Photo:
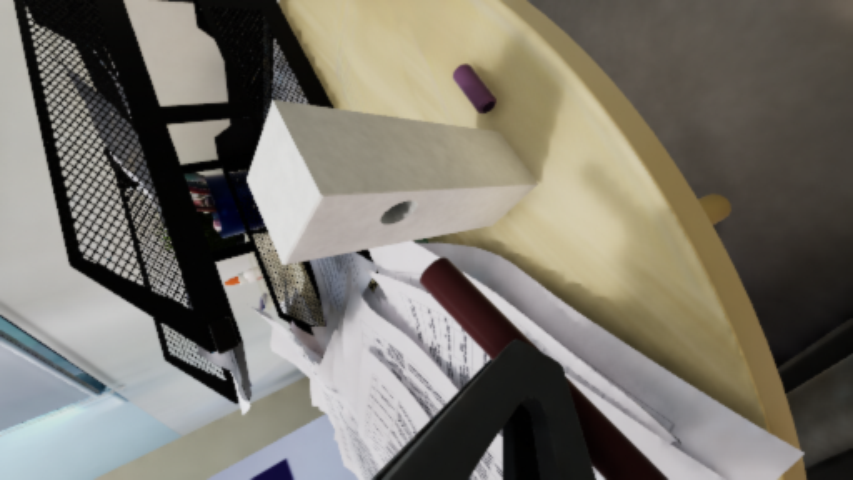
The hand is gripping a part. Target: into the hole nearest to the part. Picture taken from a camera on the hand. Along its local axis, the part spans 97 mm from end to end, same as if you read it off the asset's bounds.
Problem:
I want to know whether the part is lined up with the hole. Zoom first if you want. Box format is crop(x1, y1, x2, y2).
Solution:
crop(250, 180, 550, 480)
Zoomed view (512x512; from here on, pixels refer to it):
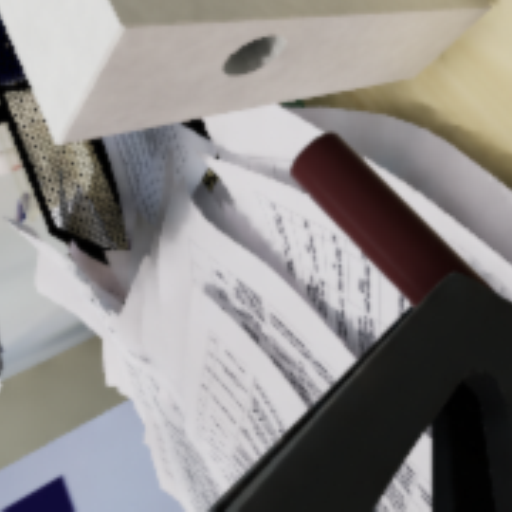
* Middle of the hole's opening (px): [254, 56]
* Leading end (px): [308, 148]
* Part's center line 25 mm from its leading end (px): [410, 253]
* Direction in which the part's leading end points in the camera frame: [-0.68, -0.68, 0.27]
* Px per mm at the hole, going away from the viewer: 2.1
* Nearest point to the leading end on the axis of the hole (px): [313, 156]
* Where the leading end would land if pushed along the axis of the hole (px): [246, 43]
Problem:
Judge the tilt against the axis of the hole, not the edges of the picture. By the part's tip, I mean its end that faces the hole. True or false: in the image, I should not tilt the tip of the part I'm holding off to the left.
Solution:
True
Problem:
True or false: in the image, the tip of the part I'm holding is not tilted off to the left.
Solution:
False
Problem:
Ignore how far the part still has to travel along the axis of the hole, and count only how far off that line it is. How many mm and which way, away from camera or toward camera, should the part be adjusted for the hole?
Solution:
6.9 mm away from the camera.
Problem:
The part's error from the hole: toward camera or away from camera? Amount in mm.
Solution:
Toward camera, 6.9 mm.
